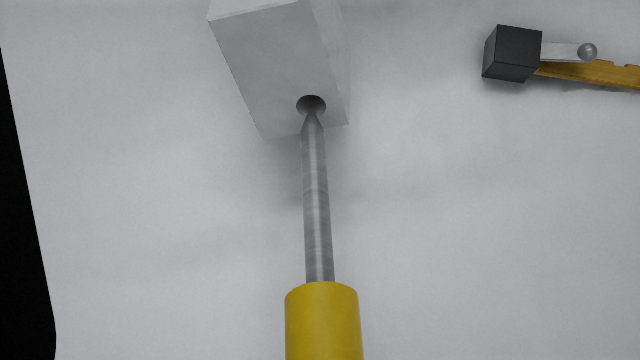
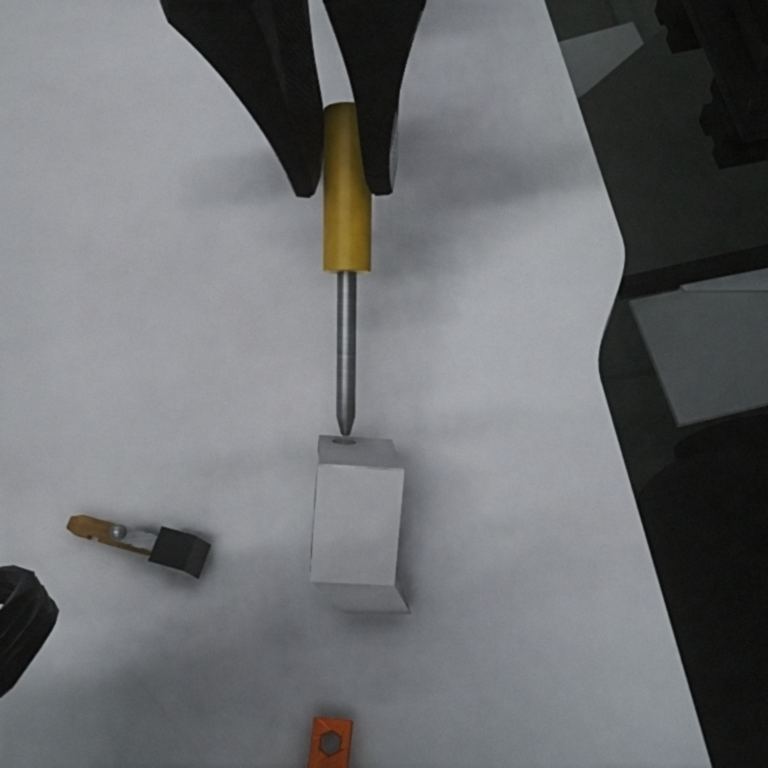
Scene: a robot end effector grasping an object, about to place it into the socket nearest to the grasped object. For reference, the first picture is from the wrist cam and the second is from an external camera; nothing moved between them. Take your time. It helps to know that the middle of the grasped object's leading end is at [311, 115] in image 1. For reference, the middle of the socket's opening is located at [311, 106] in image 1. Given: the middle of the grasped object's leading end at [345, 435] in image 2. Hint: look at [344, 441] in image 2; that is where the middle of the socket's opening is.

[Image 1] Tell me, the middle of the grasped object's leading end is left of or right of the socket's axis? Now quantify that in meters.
0.000 m
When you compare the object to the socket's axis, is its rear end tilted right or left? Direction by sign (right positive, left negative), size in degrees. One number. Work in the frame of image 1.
5
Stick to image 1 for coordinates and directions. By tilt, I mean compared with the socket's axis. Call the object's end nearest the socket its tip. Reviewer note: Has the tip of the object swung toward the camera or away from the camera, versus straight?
The tip has swung 5° toward the camera.
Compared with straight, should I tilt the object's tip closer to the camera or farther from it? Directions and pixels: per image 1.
Farther from the camera.
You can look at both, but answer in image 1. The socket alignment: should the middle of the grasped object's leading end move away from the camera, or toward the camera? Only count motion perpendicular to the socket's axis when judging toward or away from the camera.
Toward
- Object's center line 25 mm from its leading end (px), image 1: [315, 195]
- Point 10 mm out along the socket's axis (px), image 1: [309, 133]
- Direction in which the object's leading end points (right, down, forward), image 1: [-0.05, -0.78, 0.62]
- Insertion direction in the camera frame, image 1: [0.04, -0.73, 0.68]
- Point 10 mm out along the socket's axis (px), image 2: [346, 410]
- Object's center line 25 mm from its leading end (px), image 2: [346, 355]
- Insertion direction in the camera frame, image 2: [-0.08, 0.99, 0.14]
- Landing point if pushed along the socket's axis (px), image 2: [345, 440]
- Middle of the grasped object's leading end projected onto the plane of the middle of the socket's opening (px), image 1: [311, 111]
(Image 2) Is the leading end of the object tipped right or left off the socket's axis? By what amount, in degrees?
4° right
